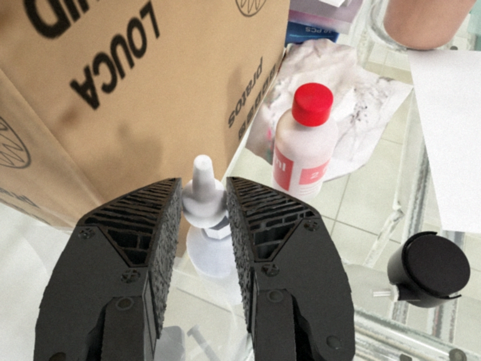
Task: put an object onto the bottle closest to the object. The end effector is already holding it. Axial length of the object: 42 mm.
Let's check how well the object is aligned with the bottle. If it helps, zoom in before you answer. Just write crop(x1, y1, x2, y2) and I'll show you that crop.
crop(150, 130, 260, 240)
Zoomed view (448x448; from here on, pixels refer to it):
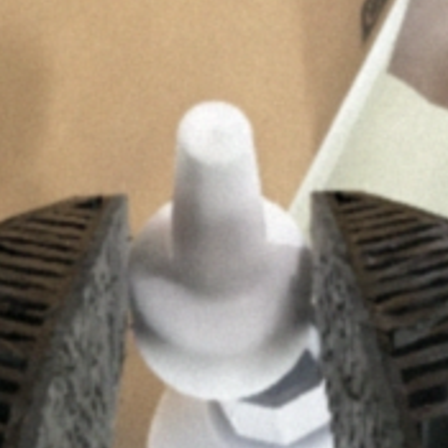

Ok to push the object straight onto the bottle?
Not yet. Swing the object's back end 5° to the left and 5° further from the camera, pivoting on its bottom. Shift the object 4 mm to the right and 3 mm nearer to the camera. Then slide it straight on.
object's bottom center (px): x=222, y=319
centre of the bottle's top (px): x=269, y=348
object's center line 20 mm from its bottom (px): x=219, y=241
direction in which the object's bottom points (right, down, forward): [-0.07, 0.45, 0.89]
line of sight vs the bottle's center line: 25°
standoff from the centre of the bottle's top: 5 mm
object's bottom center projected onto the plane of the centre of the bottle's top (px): x=227, y=337
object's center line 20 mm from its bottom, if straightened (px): x=197, y=230
